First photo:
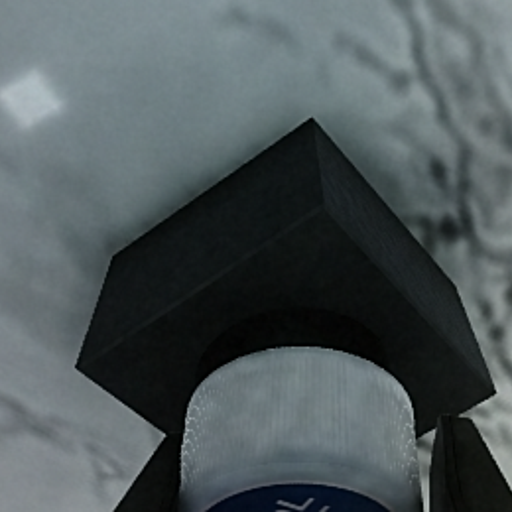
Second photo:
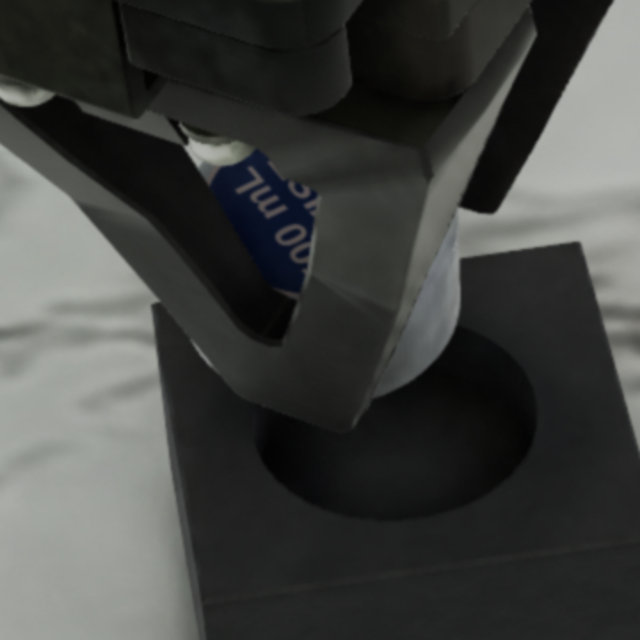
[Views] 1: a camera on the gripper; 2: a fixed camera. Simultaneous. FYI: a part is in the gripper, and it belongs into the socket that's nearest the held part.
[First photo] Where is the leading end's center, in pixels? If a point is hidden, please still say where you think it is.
(300,421)
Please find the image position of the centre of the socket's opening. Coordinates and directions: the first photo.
(294,383)
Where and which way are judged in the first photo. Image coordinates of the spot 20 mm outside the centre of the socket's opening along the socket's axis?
(299,504)
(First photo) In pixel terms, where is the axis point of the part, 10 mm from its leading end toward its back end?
(298,495)
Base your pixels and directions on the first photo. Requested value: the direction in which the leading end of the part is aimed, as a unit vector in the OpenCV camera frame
[-0.02, -0.52, 0.86]
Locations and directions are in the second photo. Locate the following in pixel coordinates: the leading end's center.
(320,300)
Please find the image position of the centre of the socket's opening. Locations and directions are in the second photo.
(394,416)
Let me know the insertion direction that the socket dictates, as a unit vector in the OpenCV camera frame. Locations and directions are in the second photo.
[0.12, 0.69, 0.72]
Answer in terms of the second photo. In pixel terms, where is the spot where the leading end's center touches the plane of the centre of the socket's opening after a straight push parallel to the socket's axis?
(327,390)
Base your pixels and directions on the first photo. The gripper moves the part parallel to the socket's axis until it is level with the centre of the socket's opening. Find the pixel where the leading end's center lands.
(296,343)
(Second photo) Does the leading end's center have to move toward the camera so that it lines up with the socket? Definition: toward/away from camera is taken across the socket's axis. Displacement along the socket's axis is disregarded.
yes
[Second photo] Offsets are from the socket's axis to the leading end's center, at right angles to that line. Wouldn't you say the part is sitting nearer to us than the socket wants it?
No
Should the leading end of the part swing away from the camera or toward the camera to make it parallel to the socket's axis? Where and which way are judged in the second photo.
toward
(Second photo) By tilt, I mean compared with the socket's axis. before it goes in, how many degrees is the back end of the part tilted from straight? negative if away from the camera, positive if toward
+6°
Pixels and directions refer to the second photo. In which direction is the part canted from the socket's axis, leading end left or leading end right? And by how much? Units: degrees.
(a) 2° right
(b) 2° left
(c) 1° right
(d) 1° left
b
